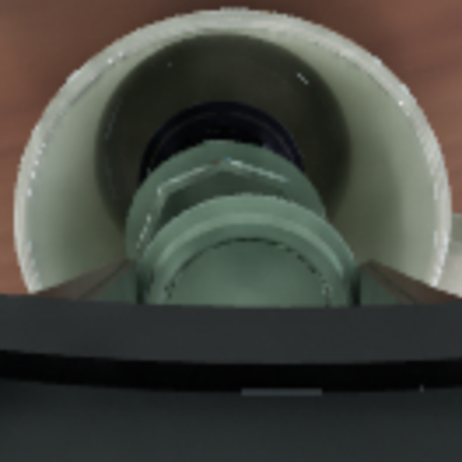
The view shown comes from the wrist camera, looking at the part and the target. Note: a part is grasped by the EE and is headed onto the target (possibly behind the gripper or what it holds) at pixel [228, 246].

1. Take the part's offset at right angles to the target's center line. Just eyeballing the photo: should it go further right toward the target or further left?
It should go further left.
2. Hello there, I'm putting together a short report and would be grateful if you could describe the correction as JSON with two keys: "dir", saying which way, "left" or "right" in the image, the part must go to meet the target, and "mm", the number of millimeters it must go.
{"dir": "left", "mm": 1.8}
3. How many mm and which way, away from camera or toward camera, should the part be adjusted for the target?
5.2 mm toward the camera.
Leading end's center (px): (247, 300)
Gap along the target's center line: 14.8 mm
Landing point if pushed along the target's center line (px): (242, 272)
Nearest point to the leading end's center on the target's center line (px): (231, 272)
